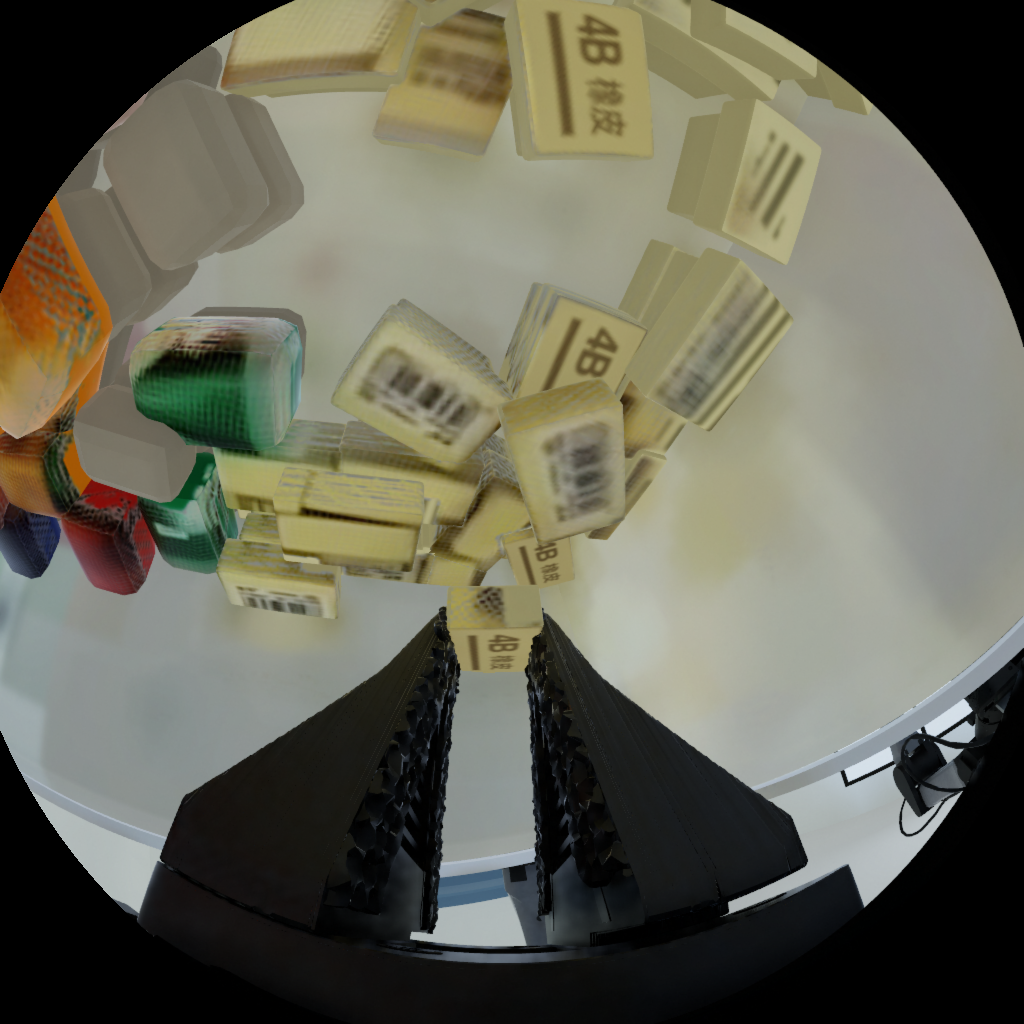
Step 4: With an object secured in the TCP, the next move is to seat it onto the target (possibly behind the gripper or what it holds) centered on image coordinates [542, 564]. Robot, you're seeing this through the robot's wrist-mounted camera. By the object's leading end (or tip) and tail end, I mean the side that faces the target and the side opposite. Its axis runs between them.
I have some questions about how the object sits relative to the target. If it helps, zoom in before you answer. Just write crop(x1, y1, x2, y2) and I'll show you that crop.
crop(290, 400, 650, 760)
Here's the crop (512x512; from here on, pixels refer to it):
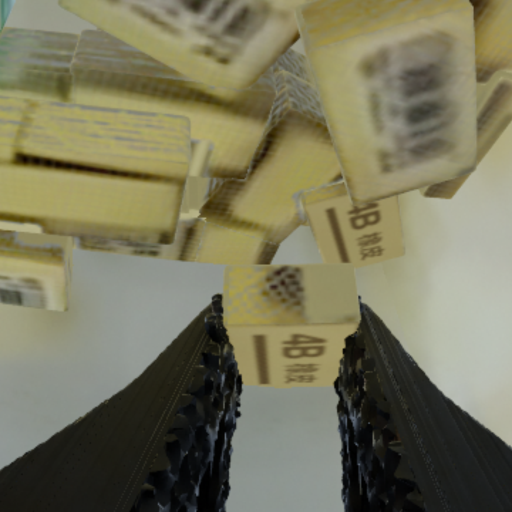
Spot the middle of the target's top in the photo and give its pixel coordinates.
(359, 233)
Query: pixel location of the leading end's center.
(288, 306)
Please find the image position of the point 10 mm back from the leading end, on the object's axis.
(290, 356)
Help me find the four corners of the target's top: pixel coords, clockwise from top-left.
(300, 205), (398, 178), (407, 256), (327, 278)
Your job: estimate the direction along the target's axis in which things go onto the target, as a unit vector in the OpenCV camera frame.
[-0.17, -0.71, 0.68]
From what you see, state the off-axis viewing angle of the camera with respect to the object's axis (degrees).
64°
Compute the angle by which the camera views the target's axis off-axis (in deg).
56°
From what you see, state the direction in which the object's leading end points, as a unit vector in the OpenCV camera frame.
[-0.06, -0.75, 0.66]
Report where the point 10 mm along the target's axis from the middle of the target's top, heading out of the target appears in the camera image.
(370, 275)
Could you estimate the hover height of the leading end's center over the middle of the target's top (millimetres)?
13.9 mm
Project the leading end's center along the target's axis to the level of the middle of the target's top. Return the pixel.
(278, 245)
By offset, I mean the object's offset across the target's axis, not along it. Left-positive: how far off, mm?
16.3 mm
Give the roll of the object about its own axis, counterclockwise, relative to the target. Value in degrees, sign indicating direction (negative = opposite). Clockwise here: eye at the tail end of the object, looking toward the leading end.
-14
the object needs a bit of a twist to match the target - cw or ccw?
ccw
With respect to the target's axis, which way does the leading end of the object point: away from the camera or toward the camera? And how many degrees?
Toward, 1°
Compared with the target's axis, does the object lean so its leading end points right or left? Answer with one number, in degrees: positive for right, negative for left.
+7
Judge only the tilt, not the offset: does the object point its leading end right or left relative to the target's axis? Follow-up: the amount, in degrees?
Right, 7°
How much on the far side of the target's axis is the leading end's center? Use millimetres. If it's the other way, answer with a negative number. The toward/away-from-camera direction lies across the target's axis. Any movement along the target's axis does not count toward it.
-2.2
